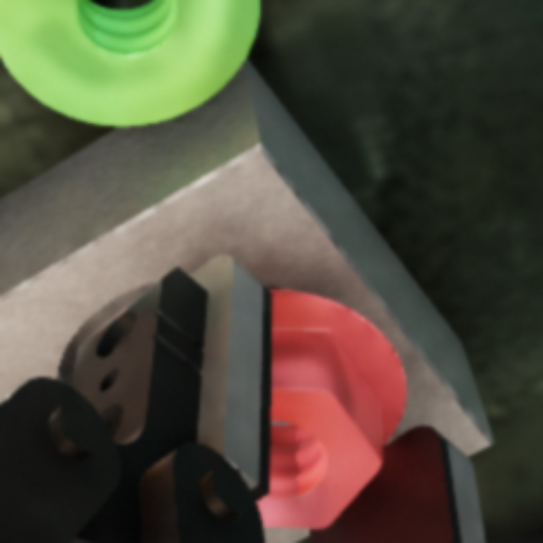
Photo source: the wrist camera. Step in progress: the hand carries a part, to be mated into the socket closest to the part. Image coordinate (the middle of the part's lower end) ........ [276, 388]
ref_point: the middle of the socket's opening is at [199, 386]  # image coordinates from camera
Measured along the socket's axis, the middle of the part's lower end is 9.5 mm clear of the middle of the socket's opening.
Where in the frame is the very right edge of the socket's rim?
[341, 366]
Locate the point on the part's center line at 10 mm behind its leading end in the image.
[273, 442]
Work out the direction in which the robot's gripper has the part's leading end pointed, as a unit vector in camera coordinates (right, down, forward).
[0.08, -0.57, 0.81]
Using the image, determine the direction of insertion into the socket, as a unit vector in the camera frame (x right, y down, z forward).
[-0.07, -0.58, 0.81]
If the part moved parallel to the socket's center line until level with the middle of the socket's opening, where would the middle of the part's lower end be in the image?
[268, 340]
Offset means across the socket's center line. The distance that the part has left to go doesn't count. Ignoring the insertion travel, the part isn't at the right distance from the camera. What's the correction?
Move it farther from the camera.
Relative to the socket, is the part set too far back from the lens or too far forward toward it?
Too far forward toward the lens, 6.5 mm.
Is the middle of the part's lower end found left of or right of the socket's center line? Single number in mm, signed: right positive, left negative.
10.1
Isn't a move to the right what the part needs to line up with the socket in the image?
No
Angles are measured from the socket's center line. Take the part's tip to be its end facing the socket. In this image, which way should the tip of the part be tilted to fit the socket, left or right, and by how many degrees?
Left, 9 degrees
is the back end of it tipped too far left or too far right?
left
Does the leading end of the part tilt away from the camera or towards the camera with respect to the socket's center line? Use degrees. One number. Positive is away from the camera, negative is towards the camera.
2
